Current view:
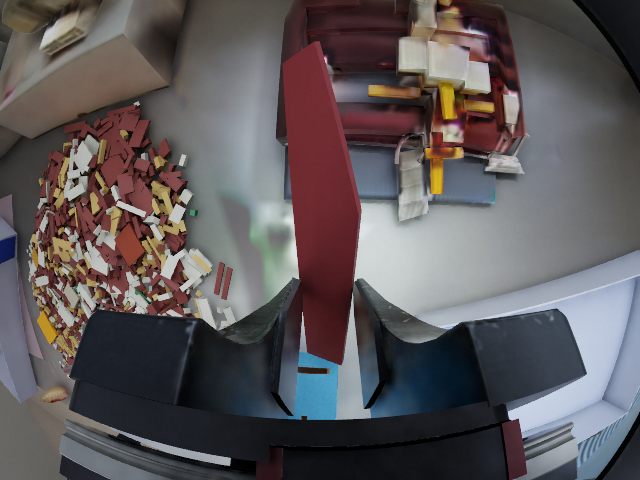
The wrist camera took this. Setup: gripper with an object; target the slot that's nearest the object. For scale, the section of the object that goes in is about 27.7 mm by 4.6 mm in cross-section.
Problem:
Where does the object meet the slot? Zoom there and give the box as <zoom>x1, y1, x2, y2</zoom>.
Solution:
<zoom>180, 220, 370, 410</zoom>
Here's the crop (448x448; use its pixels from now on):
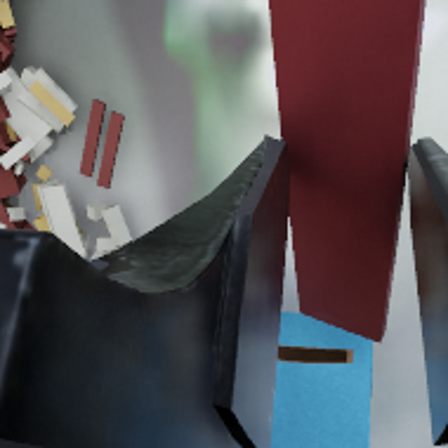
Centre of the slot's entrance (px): (305, 355)
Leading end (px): (342, 323)
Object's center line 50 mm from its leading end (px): (341, 238)
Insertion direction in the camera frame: [0.01, 0.83, 0.56]
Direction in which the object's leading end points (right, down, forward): [0.02, 0.76, 0.65]
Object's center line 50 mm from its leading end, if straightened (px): (342, 219)
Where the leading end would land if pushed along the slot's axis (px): (341, 365)
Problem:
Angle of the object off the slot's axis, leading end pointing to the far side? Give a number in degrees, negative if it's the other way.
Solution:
+7.1
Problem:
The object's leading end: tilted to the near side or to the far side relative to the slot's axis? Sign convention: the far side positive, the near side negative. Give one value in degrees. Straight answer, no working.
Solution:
+7.1
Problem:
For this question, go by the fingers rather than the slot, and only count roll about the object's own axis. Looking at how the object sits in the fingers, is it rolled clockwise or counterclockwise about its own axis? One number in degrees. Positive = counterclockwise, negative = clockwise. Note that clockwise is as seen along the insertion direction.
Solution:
-23.8
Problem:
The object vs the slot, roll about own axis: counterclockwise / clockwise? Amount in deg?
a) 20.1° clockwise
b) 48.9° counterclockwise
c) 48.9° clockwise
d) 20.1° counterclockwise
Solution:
a
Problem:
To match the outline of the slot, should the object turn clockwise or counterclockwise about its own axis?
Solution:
Counterclockwise
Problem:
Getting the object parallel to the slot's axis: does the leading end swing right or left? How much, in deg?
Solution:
Left, 0.8°
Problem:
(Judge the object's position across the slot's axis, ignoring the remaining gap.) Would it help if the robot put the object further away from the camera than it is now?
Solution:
Yes
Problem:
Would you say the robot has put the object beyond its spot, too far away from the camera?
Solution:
No
